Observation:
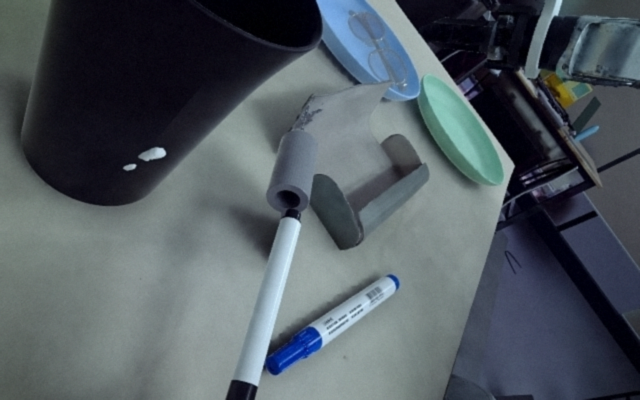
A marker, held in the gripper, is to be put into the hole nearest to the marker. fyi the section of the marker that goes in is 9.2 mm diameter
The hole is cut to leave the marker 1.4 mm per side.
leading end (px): (293, 212)
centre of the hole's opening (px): (287, 199)
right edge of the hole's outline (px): (300, 202)
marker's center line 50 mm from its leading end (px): (262, 322)
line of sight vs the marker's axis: 59°
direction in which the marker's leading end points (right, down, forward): [0.20, -0.80, 0.56]
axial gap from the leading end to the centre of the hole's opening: 7.5 mm
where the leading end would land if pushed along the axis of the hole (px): (296, 200)
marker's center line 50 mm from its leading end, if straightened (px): (273, 315)
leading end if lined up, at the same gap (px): (284, 211)
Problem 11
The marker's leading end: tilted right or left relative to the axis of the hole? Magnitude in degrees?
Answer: right, 4°
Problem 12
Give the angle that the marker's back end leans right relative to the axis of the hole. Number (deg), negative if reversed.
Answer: -4
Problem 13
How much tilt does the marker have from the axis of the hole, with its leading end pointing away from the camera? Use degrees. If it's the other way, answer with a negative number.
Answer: -10
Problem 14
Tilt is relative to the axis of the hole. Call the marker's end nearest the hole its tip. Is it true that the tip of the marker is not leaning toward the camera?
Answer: No
